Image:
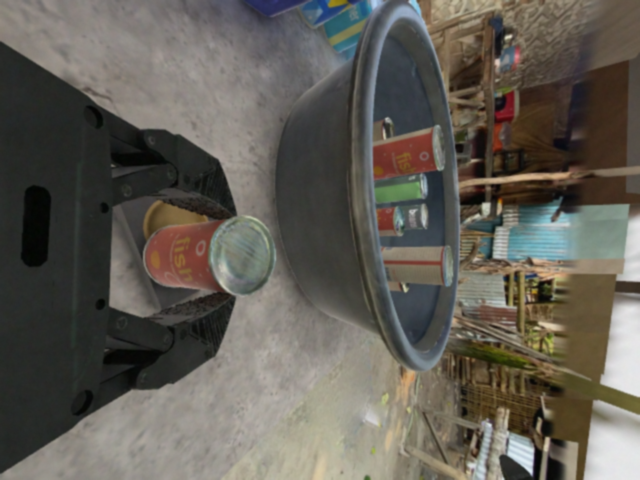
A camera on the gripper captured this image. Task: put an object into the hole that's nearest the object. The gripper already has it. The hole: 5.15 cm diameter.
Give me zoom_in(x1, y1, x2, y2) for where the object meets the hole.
zoom_in(80, 160, 260, 340)
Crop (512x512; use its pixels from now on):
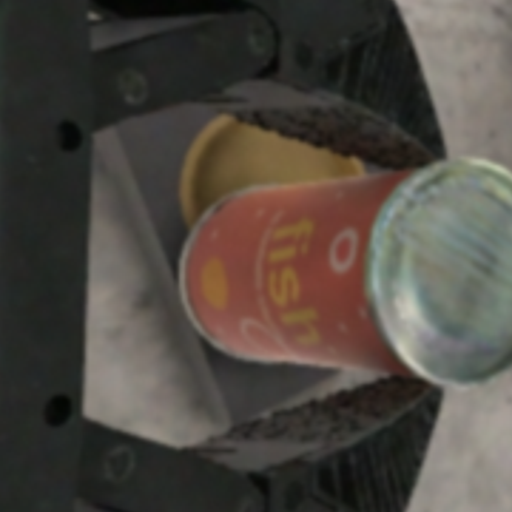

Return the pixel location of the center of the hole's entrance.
(284, 195)

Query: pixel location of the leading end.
(276, 272)

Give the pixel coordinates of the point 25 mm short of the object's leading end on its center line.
(323, 272)

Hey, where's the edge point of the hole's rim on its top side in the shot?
(279, 109)

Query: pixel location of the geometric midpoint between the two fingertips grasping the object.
(431, 272)

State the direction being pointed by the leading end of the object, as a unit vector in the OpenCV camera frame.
[-0.81, 0.04, 0.58]

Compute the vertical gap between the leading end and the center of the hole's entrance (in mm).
7.8

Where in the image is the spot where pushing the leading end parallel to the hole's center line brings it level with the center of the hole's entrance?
(262, 272)

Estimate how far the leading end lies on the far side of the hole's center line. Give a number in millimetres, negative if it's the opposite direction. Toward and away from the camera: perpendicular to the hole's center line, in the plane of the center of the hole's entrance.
-7.8

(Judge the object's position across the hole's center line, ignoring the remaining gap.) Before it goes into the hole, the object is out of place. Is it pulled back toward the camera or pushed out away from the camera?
Pulled back
